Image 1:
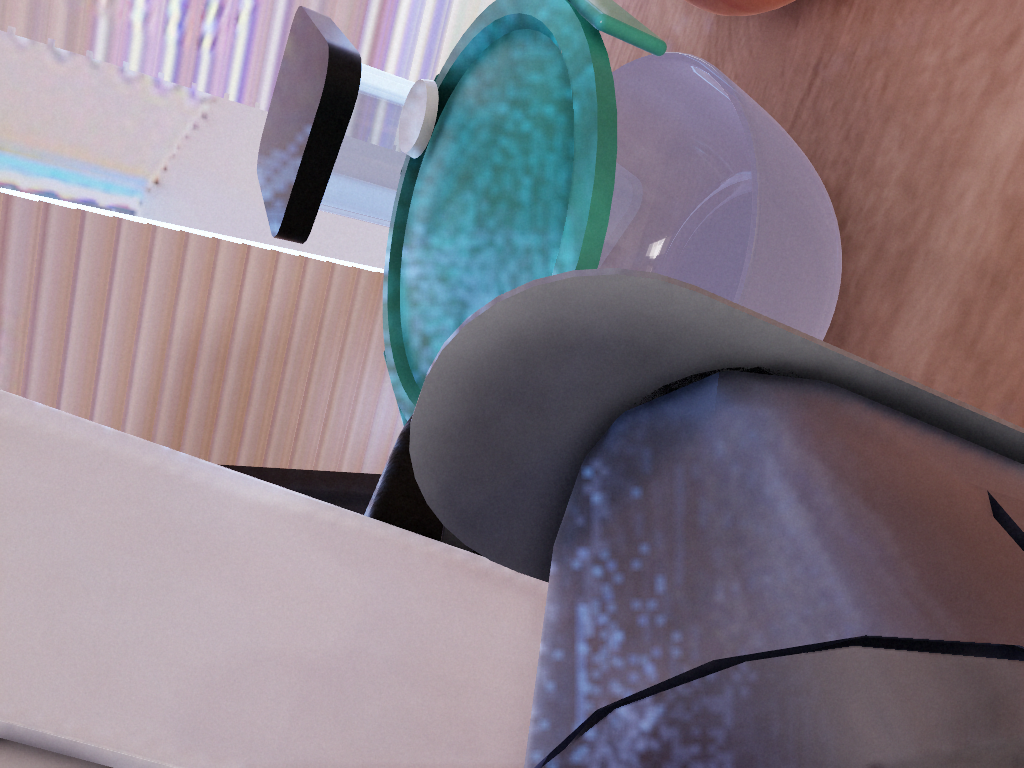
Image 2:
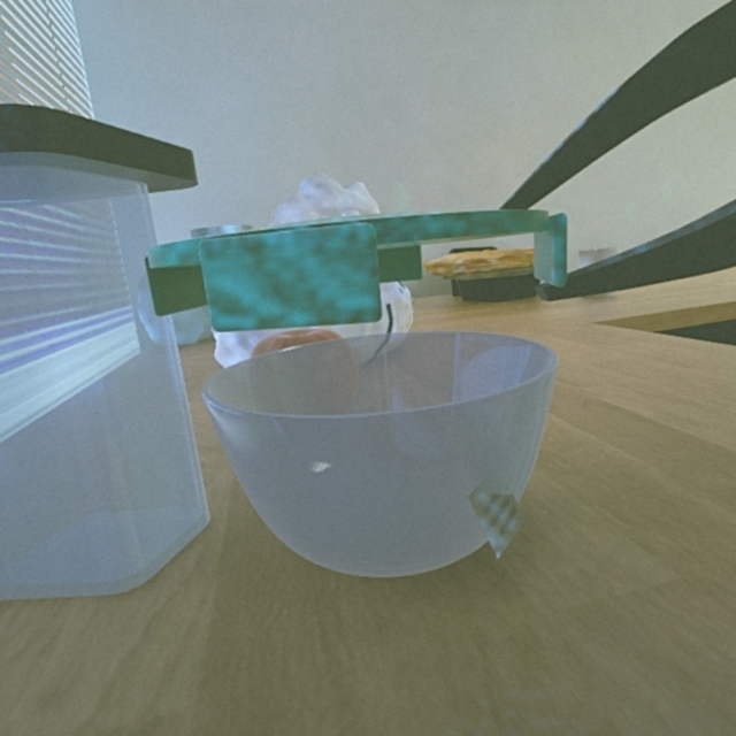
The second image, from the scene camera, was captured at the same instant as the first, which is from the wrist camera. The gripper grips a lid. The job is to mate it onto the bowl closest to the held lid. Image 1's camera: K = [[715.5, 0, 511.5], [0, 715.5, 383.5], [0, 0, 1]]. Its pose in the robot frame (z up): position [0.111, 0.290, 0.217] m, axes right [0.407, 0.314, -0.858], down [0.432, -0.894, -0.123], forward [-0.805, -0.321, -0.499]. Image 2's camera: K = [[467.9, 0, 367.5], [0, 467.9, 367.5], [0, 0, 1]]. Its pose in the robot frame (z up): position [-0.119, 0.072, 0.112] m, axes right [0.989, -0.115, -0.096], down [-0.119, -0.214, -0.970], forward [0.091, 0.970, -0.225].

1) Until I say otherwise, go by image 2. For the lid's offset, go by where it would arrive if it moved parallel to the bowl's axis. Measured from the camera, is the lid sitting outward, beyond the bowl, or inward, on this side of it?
Inward
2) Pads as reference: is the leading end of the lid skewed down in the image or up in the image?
Down
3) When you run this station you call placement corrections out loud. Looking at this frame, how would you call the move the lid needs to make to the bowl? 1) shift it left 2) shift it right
2
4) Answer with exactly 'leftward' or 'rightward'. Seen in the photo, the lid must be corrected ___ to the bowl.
rightward
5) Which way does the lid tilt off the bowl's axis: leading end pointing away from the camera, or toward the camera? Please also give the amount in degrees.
1 deg away
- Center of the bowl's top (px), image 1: (599, 257)
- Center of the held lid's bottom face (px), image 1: (525, 239)
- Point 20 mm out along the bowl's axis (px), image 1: (552, 245)
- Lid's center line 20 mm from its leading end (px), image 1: (473, 226)
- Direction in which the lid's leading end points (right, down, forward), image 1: [0.86, 0.11, 0.50]
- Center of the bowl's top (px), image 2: (377, 360)
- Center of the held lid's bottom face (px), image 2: (355, 297)
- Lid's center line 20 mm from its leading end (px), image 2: (350, 245)
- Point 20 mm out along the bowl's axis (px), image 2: (372, 312)
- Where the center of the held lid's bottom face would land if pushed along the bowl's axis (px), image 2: (362, 362)
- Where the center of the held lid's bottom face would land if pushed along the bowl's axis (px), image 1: (589, 256)
